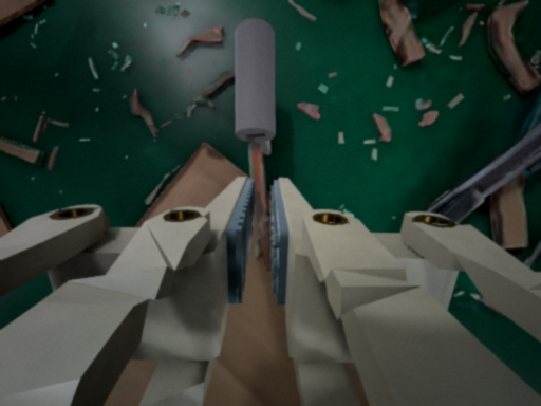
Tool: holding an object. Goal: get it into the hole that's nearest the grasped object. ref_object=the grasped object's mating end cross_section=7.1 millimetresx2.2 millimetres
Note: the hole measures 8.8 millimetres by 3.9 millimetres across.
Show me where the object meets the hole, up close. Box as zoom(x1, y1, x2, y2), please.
zoom(180, 110, 290, 220)
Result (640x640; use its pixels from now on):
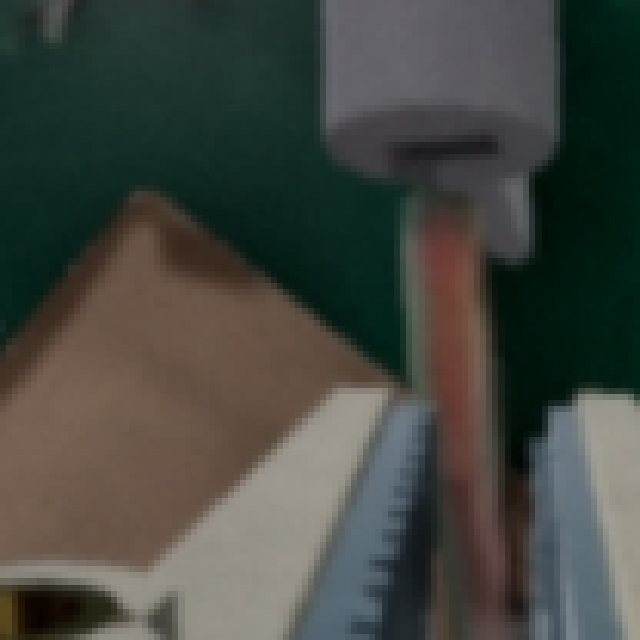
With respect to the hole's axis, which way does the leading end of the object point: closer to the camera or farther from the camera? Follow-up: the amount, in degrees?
1° closer
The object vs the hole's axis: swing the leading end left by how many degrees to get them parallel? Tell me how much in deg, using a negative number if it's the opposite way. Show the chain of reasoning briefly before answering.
Leading end at (436, 185)
30 mm back along its center line: (477, 569)
If it were straight, that would be at (438, 571)
The difference has a component of 38.4 px right
At about 13.16 px/mm, that's 38.4 / 13.16 = 2.9 mm
Its tail end leans asin(2.9 / 30) = 6° that way, so its leading end points left
Final answer: -6
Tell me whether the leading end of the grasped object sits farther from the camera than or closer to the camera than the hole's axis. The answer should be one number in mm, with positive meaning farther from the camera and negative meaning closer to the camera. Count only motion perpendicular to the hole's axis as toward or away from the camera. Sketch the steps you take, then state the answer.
Leading end at (436, 185), hole at (441, 149)
Gap along the axis ≈ 2.2 mm
Pushed straight in, it lands at (436, 157)
Its miss has a component of 7.9 px farther from the camera
Scale that way ≈ 4.59 px/mm
Offset = 7.9 / 4.59 = 1.7 mm
Final answer: 1.7
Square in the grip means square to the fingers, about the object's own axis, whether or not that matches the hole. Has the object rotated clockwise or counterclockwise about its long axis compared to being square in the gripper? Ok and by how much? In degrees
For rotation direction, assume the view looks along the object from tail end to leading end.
Can't tell exactly from this view: probably between 6° clockwise and 26° counterclockwise. I'd look again from closer, or from another side.
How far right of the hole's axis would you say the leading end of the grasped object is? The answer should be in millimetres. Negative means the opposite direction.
-0.4
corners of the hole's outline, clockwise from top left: (378, 144), (493, 136), (502, 154), (391, 162)
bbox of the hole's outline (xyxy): [378, 136, 502, 162]
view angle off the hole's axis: 70°
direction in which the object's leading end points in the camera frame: [-0.11, -0.99, 0.06]
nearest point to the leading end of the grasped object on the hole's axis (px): (441, 177)
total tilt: 6°
